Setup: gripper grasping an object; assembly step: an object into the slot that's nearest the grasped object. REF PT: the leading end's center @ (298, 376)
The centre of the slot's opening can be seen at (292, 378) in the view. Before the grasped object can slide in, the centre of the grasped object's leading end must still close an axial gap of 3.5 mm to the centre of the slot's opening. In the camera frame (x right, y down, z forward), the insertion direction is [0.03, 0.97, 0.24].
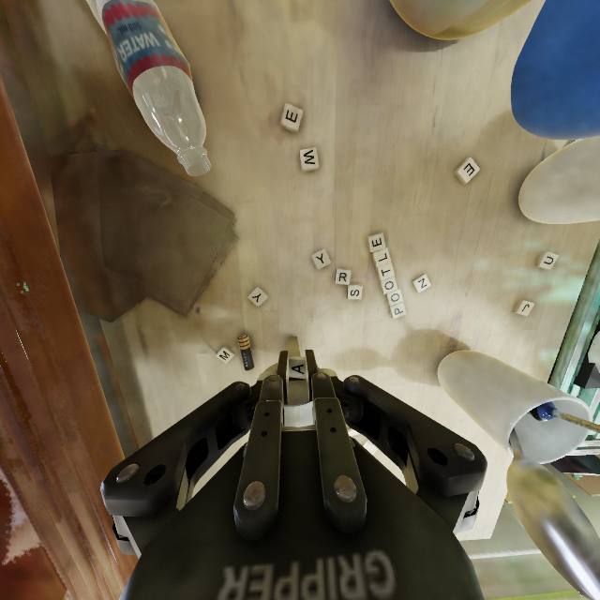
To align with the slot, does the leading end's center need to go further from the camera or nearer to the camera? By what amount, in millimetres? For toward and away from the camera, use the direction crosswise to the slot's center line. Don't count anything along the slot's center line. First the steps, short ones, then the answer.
Leading end at (298, 376), slot at (292, 378)
Gap along the axis ≈ 3.5 mm
Pushed straight in, it lands at (298, 380)
Its miss has a component of 2.3 px nearer to the camera
Scale that way ≈ 0.76 px/mm
Offset = 2.3 / 0.76 = 3.0 mm
So: 3.0 mm further
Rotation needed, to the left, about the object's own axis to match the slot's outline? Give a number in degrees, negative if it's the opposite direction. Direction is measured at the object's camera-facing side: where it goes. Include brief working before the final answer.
Across its leading end, its midline runs from (287, 375) to (308, 378)
Matched to the slot, that would run from (287, 377) to (308, 376)
So it's rolled about 13° to the left
So: -13
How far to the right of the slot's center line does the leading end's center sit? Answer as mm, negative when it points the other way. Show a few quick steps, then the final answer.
Leading end at (298, 376), slot at (292, 378)
Gap along the axis ≈ 3.5 mm
Pushed straight in, it lands at (298, 380)
Its miss has a component of 6.0 px to the right
Scale that way ≈ 1.12 px/mm
Offset = 6.0 / 1.12 = 5.4 mm
So: 5.4
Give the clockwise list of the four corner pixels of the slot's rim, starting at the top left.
(281, 376), (303, 375), (303, 379), (280, 381)
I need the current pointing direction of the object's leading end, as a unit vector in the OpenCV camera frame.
[0.02, 0.96, 0.27]
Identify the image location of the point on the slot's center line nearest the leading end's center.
(291, 374)
